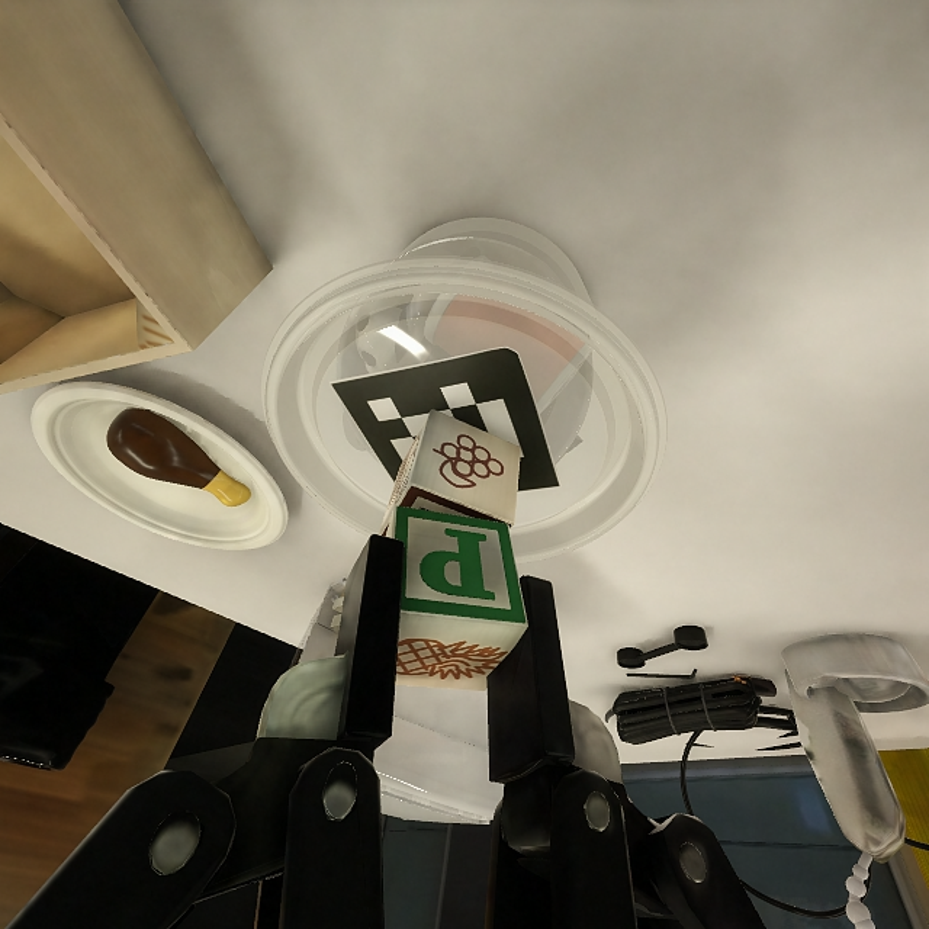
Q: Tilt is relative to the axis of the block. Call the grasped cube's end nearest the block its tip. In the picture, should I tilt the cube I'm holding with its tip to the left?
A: No

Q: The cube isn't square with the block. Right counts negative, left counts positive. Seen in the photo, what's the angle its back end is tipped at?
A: -11°

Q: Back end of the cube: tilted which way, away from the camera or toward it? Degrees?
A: Toward the camera, 10°

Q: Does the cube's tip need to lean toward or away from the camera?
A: It needs to lean toward the camera.

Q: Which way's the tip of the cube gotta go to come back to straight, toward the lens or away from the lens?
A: Toward

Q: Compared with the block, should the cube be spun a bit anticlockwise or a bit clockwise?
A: clockwise

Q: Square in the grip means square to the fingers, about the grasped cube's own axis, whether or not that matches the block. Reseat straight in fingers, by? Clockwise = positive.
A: +9°
